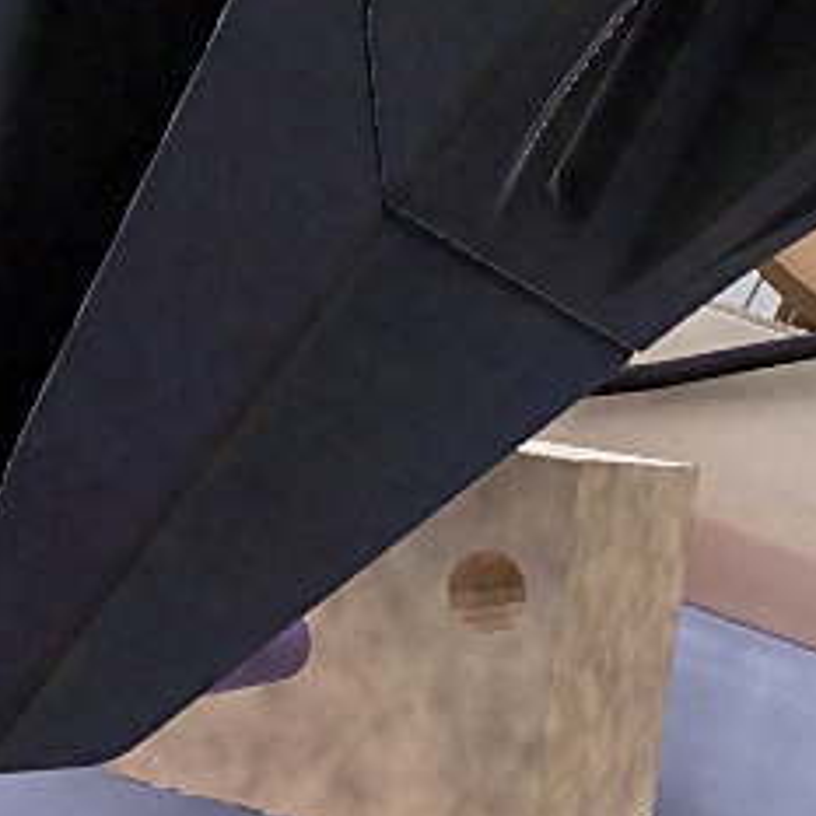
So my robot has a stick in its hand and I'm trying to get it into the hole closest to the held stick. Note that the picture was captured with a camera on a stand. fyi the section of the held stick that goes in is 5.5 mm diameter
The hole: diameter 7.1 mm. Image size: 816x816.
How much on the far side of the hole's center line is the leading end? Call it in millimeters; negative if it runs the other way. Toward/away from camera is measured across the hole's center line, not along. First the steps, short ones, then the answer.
Leading end at (283, 637), hole at (486, 593)
Gap along the axis ≈ 26.2 mm
Pushed straight in, it lands at (475, 610)
Its miss has a component of 13.0 px away from the camera
Scale that way ≈ 10.93 px/mm
Offset = 13.0 / 10.93 = 1.2 mm
=> +1.2
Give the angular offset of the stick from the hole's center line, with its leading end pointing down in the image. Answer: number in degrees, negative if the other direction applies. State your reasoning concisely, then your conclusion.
Leading end at (283, 637)
10 mm back along its center line: (177, 654)
If it were straight, that would be at (181, 651)
The difference has a component of 2.8 px down in the image
At about 16.85 px/mm, that's 2.8 / 16.85 = 0.2 mm
Its back end leans asin(0.2 / 10) = 1° that way, so its leading end points up in the image
=> -1
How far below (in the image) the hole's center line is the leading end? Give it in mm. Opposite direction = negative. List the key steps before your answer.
Leading end at (283, 637), hole at (486, 593)
Gap along the axis ≈ 26.2 mm
Pushed straight in, it lands at (475, 610)
Its miss has a component of 15.6 px down in the image
Scale that way ≈ 12.25 px/mm
Offset = 15.6 / 12.25 = 1.3 mm
=> +1.3
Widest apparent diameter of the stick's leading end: 85 px
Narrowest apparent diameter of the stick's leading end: 70 px
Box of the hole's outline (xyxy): [447, 550, 526, 637]
